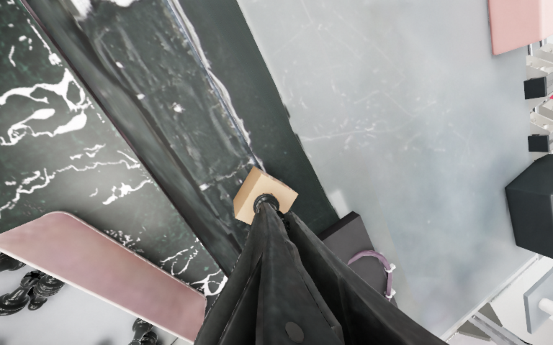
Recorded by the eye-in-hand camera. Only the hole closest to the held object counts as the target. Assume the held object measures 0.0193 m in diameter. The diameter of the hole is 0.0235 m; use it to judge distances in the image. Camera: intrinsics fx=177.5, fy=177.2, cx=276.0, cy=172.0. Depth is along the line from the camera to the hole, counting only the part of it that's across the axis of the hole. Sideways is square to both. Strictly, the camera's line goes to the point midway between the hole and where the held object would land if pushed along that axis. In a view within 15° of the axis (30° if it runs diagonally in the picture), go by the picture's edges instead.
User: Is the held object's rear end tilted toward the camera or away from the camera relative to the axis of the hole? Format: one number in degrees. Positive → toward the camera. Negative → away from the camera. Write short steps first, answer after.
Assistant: If it were straight, the held object would be seen about 23° from end-on
It's seen about 24° from end-on
Its rear end leans 24 - 23 = 1° away from the camera, so its leading end points toward the camera
Final answer: -1
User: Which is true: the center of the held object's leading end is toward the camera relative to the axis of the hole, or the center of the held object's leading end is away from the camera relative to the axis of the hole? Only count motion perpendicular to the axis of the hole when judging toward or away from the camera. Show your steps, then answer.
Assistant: Leading end at (265, 205), hole at (266, 205)
Gap along the axis ≈ 17.7 mm
Pushed straight in, it lands at (261, 198)
Its miss has a component of 9.1 px toward the camera
Scale that way ≈ 1.09 px/mm
Offset = 9.1 / 1.09 = 8.3 mm
Final answer: Toward
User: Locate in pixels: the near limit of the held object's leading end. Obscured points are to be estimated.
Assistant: (259, 195)
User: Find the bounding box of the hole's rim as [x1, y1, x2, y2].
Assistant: [252, 192, 279, 218]
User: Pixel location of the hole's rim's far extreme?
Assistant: (273, 216)
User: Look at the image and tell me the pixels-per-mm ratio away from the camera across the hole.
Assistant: 1.1
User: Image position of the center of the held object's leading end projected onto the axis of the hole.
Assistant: (271, 213)
